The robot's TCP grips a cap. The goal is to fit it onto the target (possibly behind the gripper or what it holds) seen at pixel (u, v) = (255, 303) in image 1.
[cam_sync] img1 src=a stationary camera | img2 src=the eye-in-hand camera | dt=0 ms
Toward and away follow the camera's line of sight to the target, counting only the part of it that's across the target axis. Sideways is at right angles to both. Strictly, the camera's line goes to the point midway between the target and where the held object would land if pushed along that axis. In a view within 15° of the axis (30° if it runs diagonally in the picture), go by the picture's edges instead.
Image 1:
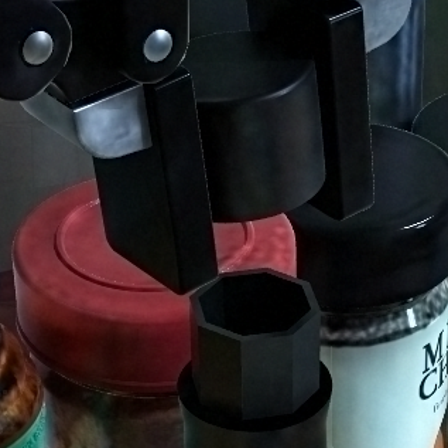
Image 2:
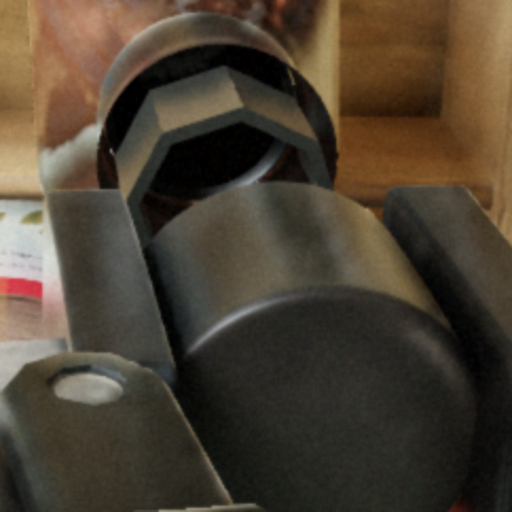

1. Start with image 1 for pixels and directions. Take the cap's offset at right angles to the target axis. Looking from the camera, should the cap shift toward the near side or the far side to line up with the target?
Near side
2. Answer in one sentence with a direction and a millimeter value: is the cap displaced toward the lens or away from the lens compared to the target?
It is displaced 1.2 mm away from the lens.
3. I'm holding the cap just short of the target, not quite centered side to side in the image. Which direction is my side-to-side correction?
Rightward.
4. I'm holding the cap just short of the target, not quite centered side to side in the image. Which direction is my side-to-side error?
Leftward.
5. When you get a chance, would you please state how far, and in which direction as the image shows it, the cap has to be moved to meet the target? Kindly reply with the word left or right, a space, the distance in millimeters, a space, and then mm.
right 1.4 mm
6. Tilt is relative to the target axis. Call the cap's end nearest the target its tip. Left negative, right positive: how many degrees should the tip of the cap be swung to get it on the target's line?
-7°
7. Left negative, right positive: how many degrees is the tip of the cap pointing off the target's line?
7°
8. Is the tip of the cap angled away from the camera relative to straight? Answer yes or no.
no
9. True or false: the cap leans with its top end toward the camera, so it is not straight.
False
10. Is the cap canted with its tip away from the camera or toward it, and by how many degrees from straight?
Tip toward the camera, 3°
